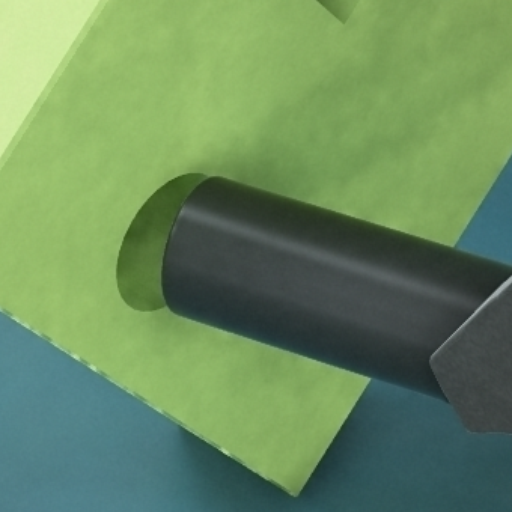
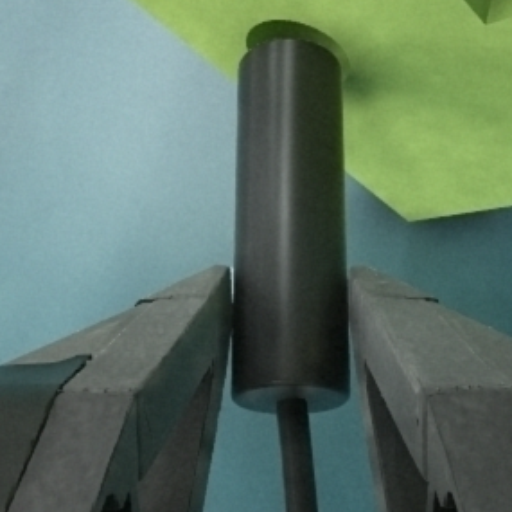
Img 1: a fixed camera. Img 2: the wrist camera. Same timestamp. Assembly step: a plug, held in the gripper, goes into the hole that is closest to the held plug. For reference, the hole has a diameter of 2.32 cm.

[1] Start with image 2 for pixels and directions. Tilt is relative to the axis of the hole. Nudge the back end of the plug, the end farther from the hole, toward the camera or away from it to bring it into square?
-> Away from it
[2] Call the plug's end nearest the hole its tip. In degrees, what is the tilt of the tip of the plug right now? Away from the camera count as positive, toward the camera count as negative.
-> +4.8°
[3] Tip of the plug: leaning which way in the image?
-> Left
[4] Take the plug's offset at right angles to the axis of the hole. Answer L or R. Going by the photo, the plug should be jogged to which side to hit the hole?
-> R
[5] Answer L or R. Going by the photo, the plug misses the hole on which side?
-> L
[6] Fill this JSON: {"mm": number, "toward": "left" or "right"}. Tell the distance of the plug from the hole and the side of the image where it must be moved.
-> {"mm": 1, "toward": "right"}
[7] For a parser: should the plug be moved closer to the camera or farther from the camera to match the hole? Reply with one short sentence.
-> It should be moved farther from the camera.
